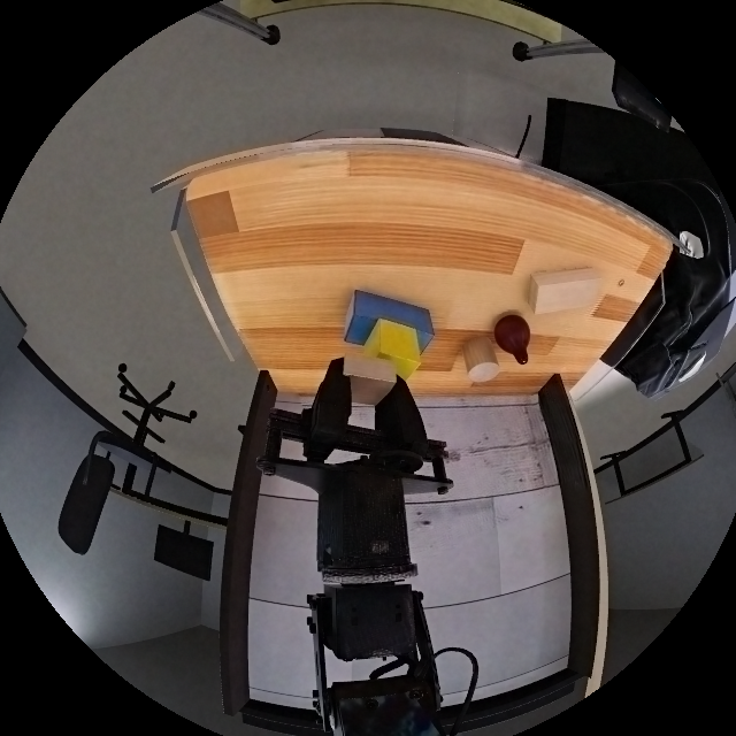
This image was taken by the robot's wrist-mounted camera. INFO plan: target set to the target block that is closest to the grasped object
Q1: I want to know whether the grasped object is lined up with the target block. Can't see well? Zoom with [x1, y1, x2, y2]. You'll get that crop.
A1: [290, 270, 460, 440]
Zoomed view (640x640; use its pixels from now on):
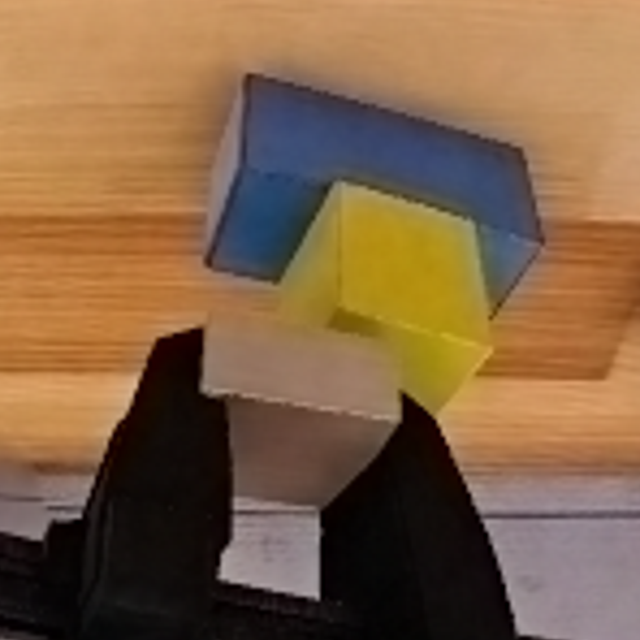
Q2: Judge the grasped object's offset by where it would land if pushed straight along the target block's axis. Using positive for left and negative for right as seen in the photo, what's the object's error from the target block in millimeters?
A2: +16.4 mm
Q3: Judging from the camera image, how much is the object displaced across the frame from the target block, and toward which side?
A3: 16.4 mm toward the left
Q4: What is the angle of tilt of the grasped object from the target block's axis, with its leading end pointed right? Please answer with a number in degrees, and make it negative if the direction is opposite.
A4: 1
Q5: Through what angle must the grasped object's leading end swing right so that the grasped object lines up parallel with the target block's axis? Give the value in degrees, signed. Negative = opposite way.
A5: -1
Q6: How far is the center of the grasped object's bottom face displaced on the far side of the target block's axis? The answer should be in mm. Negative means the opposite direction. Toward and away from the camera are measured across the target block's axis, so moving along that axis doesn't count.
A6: -6.7
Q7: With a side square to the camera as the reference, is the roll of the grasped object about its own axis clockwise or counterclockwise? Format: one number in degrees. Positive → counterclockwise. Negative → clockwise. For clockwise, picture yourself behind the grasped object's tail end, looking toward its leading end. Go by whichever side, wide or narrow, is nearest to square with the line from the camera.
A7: -13
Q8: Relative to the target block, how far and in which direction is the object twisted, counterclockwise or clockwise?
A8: It's twisted 7° counterclockwise.
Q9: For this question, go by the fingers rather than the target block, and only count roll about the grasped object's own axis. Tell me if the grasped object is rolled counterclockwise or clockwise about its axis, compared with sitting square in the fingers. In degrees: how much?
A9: 9° counterclockwise
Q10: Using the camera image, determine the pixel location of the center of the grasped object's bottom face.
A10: (282,378)
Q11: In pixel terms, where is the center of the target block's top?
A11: (381,379)
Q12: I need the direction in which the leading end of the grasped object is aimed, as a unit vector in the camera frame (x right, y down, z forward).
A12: [0.02, -0.81, 0.58]
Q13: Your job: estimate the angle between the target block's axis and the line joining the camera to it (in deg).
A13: 54
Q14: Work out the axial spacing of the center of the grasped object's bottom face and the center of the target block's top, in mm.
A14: 4.5
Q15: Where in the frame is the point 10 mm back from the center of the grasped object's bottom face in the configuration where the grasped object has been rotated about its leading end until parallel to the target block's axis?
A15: (280,430)
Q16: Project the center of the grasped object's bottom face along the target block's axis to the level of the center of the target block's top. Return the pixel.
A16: (282,356)
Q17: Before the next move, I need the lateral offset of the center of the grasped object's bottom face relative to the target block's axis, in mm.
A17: 17.8
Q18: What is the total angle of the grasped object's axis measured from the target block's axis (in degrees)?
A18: 1
